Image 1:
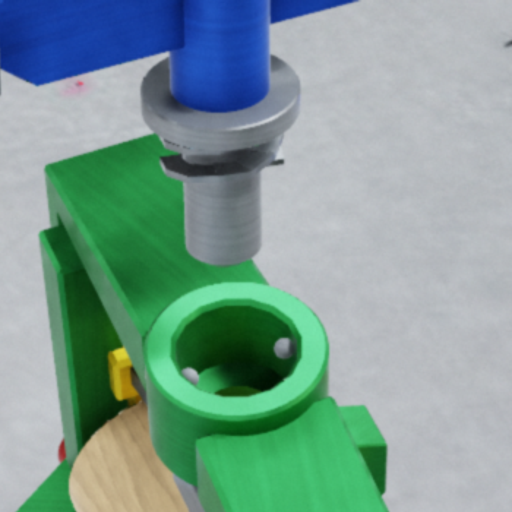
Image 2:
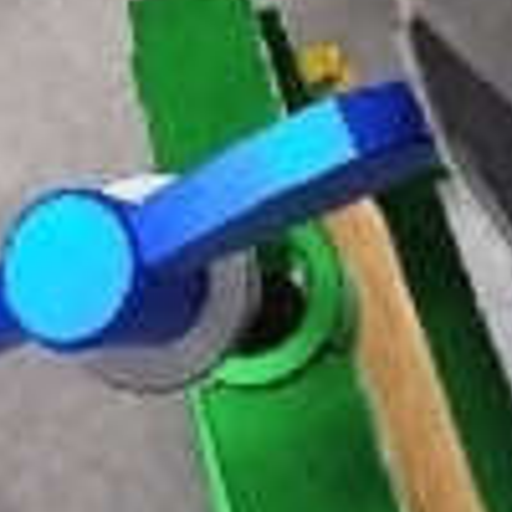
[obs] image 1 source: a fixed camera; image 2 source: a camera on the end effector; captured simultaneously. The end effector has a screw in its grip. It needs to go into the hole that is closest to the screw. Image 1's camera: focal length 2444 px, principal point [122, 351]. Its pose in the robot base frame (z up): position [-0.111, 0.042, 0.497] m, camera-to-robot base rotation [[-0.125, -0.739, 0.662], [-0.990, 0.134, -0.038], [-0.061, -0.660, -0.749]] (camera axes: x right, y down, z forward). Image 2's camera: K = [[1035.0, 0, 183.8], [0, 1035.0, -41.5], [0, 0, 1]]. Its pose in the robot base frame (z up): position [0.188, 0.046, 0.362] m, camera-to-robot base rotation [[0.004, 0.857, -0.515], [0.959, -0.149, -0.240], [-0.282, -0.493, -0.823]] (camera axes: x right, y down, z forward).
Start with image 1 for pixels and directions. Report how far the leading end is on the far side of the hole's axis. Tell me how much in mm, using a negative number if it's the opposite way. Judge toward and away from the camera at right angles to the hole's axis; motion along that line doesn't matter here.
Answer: 5

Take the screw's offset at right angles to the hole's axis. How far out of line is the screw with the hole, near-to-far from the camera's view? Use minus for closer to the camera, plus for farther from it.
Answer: +5 mm

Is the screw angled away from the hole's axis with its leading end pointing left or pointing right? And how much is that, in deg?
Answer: left, 0.9°

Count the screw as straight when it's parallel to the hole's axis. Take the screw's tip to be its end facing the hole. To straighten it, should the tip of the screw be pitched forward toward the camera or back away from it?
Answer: The tip should be pitched back away from the camera.

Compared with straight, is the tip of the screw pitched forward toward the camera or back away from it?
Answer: The tip is pitched forward toward the camera.
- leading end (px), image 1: [223, 250]
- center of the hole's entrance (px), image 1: [236, 347]
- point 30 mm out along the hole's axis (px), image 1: [231, 217]
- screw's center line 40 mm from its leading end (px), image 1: [218, 30]
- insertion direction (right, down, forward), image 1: [0.06, 0.66, 0.75]
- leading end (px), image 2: [222, 289]
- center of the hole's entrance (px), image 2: [246, 285]
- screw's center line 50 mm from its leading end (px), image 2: [76, 268]
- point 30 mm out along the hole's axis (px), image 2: [193, 232]
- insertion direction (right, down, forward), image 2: [0.28, 0.49, 0.82]
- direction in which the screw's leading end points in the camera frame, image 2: [0.31, 0.32, 0.89]
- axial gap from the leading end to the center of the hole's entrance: 18 mm
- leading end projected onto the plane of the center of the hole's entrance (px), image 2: [252, 316]
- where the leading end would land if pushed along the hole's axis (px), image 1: [227, 326]

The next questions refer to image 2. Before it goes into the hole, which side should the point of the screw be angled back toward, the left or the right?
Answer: It should be angled back toward the left.

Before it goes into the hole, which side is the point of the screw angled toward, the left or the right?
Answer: It's angled toward the right.
